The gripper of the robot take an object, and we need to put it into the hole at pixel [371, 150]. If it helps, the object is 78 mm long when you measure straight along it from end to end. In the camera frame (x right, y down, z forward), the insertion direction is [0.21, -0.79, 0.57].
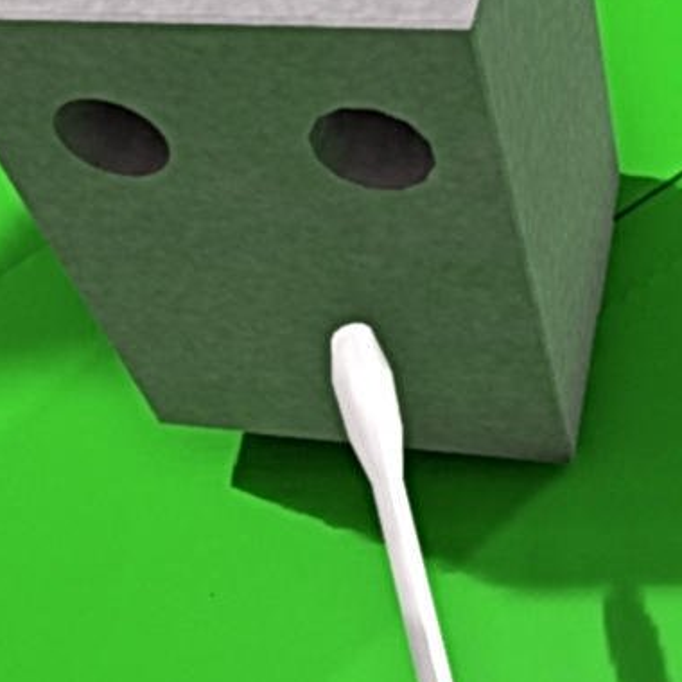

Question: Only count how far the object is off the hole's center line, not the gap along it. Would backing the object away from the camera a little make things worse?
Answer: Yes
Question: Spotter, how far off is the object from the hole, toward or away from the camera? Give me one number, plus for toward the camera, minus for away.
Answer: -16.6 mm
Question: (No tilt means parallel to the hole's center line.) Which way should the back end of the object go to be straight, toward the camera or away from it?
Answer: Away from the camera, by 9°.
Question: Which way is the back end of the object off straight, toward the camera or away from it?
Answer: Toward the camera, by 9°.
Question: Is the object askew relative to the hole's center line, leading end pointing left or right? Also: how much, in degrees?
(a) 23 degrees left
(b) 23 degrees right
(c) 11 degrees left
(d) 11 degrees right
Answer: a
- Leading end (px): (349, 325)
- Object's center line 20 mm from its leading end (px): (398, 529)
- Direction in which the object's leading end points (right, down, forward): [-0.22, -0.75, 0.62]
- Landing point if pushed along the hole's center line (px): (366, 266)
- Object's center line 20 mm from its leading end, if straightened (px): (289, 537)
